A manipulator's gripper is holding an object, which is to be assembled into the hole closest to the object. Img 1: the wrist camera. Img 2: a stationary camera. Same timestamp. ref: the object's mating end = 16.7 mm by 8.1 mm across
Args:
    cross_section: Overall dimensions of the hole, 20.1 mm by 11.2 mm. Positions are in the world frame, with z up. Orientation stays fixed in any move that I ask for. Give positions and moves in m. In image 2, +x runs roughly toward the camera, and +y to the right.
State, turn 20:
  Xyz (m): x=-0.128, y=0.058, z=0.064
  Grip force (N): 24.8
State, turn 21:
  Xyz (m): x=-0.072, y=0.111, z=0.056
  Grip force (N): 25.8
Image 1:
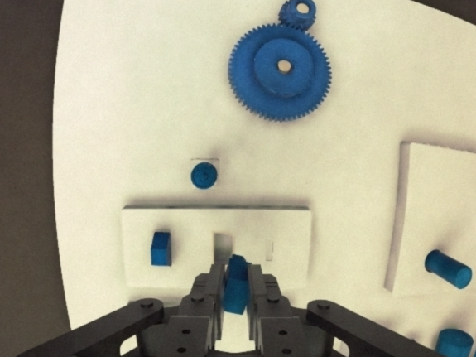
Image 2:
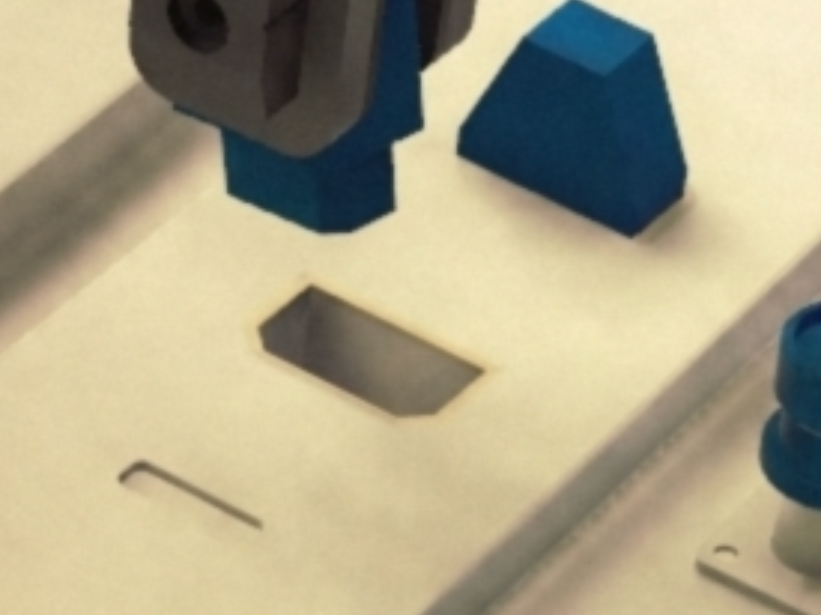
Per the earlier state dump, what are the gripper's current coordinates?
x=-0.072, y=0.111, z=0.056
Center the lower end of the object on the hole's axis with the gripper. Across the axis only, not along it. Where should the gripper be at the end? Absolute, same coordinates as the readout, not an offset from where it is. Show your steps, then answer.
Now at x=-0.072, y=0.111, z=0.056
Move by x=-0.003, y=0.007, z=0.000
x: -0.072 - 0.003 = -0.075
y: 0.111 + 0.007 = 0.118
z: 0.056 + 0.000 = 0.056
Answer: x=-0.075, y=0.118, z=0.056
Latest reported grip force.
25.8 N
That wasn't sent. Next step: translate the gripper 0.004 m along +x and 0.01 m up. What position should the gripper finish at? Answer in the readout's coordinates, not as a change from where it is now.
x=-0.068, y=0.111, z=0.066
